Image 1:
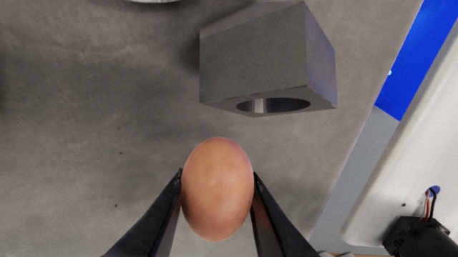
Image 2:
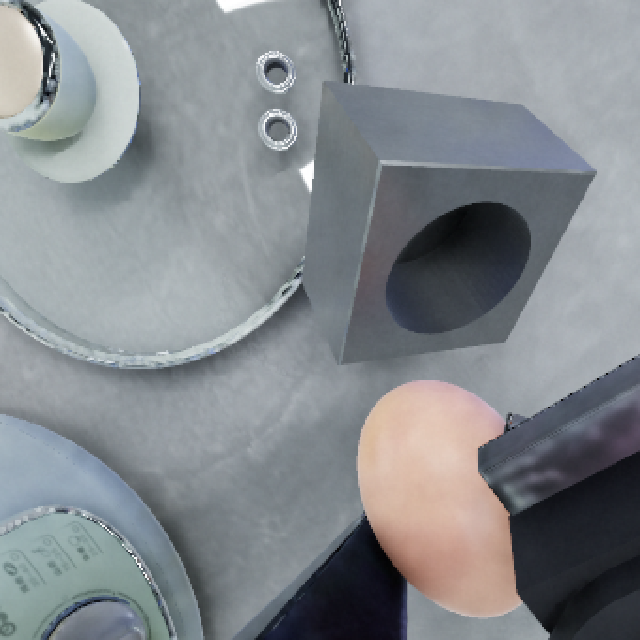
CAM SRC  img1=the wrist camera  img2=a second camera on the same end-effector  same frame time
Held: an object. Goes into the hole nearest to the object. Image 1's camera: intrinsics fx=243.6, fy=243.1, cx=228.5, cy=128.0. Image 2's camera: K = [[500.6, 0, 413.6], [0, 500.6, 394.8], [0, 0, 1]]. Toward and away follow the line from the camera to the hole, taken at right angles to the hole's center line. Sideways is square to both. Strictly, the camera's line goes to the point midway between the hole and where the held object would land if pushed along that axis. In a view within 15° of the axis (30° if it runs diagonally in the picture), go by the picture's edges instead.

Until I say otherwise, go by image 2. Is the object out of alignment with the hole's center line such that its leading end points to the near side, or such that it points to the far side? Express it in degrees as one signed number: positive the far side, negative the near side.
-11.1

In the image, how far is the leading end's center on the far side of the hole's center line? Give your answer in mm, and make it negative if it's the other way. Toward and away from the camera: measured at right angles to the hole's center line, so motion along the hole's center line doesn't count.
5.6

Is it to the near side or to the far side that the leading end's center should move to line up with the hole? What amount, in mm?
near side, 5.6 mm

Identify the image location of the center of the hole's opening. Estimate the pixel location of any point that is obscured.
[459, 275]

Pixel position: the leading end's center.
[399, 391]

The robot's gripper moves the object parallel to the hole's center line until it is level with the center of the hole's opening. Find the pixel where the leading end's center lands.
[374, 342]

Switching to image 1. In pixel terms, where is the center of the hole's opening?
[272, 106]

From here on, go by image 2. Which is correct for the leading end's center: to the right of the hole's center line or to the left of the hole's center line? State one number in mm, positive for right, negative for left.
-30.1

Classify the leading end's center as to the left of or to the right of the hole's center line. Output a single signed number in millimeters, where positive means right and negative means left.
-30.1

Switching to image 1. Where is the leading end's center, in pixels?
[221, 136]

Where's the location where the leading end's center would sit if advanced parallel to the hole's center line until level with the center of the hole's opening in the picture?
[221, 105]

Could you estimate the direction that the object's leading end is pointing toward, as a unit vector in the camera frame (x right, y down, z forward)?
[0.08, -1.00, -0.06]

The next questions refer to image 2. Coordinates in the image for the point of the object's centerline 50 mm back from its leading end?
[489, 567]

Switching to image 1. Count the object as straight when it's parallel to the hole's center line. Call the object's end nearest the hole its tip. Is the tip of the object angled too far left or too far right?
Too far right

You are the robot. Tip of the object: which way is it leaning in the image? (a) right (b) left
a
